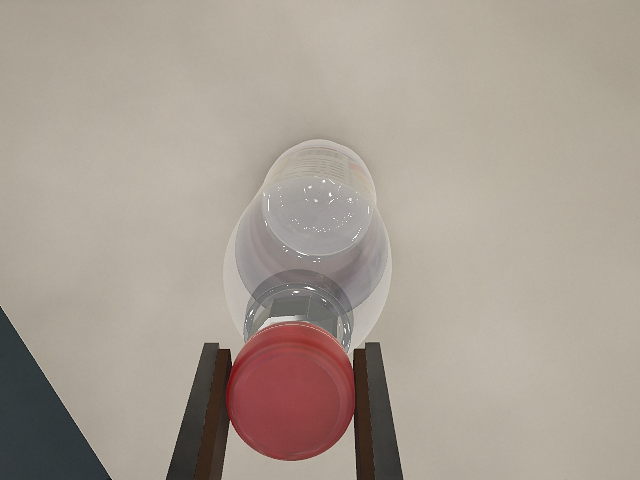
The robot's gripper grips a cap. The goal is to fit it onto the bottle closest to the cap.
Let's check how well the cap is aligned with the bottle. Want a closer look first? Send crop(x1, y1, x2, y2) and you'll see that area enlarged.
crop(170, 250, 400, 480)
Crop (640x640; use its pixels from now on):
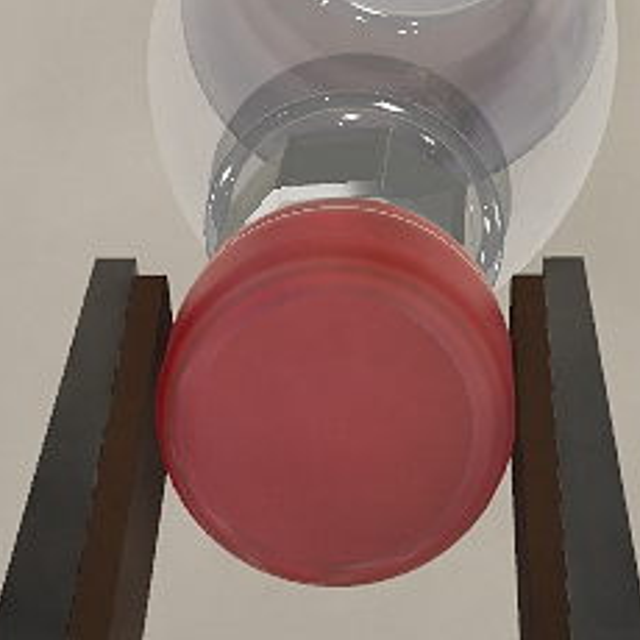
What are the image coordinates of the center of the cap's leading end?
[342, 356]
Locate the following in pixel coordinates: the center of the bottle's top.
[343, 302]
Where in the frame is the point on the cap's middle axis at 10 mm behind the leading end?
[337, 394]
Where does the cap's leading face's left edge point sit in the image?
[179, 330]
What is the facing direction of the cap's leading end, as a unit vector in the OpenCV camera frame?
[0.00, -0.14, 0.99]
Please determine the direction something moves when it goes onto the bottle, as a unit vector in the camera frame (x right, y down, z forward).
[0.04, -0.28, 0.96]
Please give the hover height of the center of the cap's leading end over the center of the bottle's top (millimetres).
5
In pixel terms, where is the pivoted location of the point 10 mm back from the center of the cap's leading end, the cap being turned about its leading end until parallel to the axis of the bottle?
[334, 409]
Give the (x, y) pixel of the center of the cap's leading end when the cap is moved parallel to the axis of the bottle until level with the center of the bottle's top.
[346, 333]
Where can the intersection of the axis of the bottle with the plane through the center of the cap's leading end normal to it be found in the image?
[339, 324]
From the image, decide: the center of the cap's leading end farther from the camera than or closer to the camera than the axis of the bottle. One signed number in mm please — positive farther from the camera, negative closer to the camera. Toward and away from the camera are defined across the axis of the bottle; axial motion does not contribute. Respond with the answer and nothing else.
+3
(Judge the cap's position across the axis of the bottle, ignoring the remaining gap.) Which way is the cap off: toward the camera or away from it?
Away from the camera, 3 mm.
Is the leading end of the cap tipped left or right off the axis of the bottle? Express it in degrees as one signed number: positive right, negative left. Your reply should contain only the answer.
-0.6
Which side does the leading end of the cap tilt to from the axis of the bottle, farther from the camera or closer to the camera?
Farther
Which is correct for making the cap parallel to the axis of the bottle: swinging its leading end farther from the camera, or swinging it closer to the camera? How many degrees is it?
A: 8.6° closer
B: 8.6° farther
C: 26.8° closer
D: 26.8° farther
A
